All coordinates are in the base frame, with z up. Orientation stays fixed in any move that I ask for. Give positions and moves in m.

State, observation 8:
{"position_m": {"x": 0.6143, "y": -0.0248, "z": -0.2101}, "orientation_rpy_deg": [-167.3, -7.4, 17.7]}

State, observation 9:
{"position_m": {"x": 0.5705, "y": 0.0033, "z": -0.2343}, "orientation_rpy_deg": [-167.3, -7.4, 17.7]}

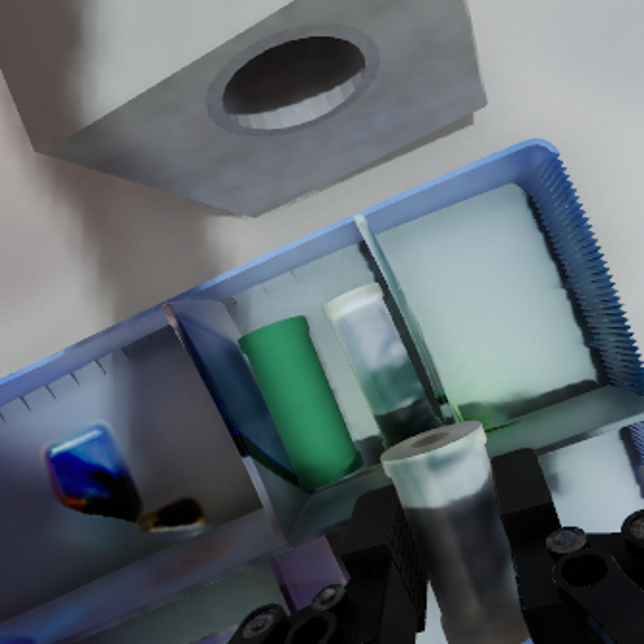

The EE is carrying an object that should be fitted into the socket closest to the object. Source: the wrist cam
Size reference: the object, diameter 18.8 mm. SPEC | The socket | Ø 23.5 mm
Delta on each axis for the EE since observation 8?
{"x": -0.0438, "y": 0.0281, "z": -0.0242}

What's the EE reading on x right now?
0.5705 m
